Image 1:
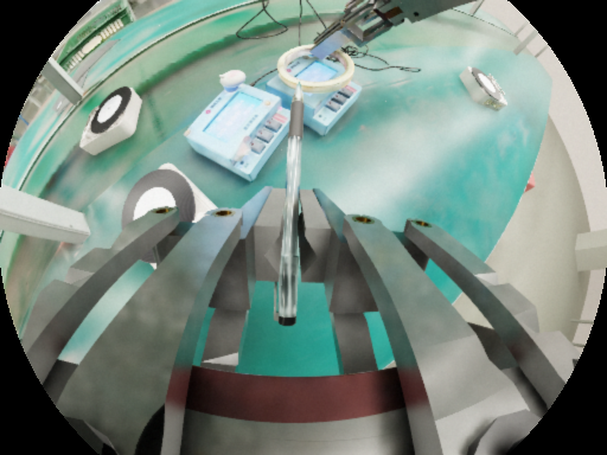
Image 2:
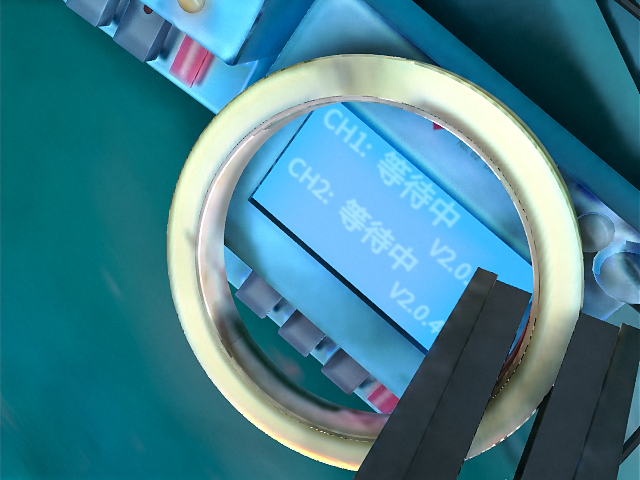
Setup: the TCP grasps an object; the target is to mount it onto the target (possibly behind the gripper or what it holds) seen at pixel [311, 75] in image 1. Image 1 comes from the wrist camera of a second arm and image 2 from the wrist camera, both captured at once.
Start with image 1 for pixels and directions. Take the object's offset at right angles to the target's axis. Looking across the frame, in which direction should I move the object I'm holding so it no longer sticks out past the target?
To the left.
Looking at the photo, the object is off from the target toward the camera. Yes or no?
Yes
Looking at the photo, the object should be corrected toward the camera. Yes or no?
No
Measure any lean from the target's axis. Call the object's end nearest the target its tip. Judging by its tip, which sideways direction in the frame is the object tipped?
Right
